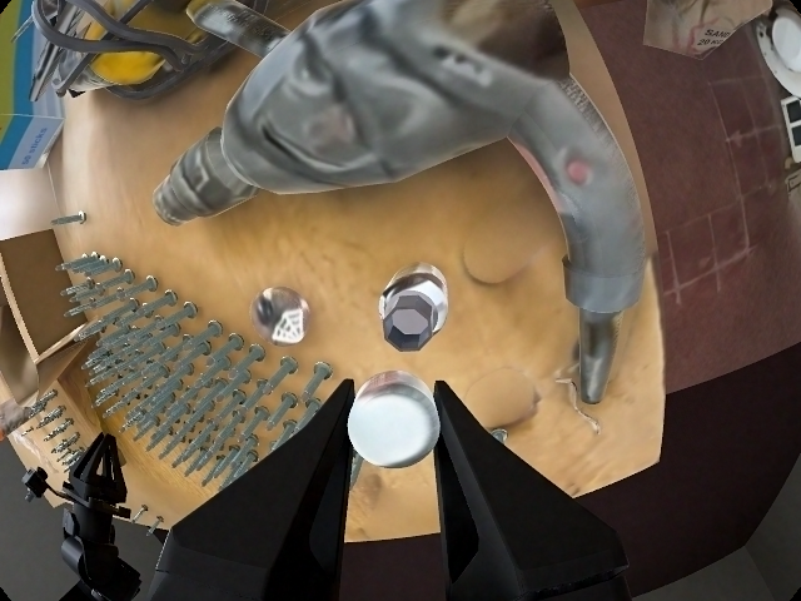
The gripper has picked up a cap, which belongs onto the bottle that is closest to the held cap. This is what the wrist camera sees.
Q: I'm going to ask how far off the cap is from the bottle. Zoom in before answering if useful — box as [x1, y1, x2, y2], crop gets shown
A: [210, 250, 490, 530]
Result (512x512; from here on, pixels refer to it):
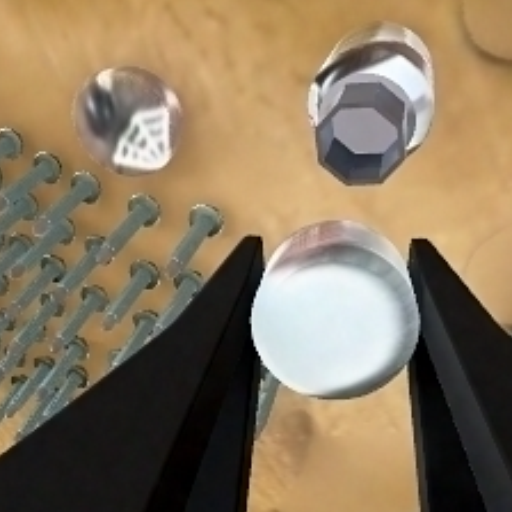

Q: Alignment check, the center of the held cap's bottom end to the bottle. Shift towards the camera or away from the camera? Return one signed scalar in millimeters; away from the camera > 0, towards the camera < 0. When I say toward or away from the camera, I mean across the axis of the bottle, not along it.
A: -14

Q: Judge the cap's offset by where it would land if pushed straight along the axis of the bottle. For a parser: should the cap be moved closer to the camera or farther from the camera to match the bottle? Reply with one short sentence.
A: It should be moved closer to the camera.

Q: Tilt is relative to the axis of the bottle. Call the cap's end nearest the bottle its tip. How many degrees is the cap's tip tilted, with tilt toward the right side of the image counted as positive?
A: -2.8°

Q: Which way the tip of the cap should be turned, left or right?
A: It should be turned to the right.

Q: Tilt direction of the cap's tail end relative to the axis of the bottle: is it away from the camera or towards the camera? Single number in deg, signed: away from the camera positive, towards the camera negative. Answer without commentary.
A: -19.6

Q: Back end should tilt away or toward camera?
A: away

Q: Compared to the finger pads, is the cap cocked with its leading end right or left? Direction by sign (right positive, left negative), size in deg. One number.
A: 1.0
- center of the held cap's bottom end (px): (336, 291)
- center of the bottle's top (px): (359, 144)
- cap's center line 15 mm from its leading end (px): (335, 318)
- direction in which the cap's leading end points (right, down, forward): [0.00, 0.03, 1.00]
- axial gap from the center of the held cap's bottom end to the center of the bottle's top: 38 mm
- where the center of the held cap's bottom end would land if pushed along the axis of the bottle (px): (359, 199)
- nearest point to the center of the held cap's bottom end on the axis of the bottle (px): (335, 225)
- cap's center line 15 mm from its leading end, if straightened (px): (323, 343)
